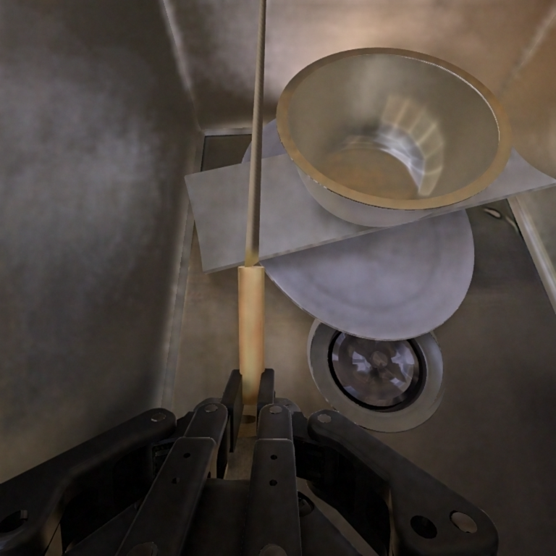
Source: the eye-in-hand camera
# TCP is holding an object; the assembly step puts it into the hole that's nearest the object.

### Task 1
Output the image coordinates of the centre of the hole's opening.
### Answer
(242, 419)
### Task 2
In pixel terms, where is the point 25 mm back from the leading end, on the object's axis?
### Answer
(253, 354)
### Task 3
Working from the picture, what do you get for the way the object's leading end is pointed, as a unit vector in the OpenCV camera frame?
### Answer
[-0.03, 0.99, 0.15]
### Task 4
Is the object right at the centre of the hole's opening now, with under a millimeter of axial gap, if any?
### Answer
No
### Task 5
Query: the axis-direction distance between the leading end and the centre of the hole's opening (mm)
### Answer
10.8
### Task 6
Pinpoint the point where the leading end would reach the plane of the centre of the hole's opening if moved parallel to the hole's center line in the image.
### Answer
(252, 420)
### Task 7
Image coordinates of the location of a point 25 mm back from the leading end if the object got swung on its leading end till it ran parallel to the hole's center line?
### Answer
(252, 351)
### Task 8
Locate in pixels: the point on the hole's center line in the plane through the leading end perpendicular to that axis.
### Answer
(242, 398)
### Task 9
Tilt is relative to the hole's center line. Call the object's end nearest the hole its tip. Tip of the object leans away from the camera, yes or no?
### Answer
Yes
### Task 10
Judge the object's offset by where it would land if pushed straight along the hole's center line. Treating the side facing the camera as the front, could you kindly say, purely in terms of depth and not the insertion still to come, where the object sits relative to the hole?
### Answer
In front of it
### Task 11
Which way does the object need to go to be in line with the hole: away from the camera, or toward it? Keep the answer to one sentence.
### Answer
It needs to go away from the camera.
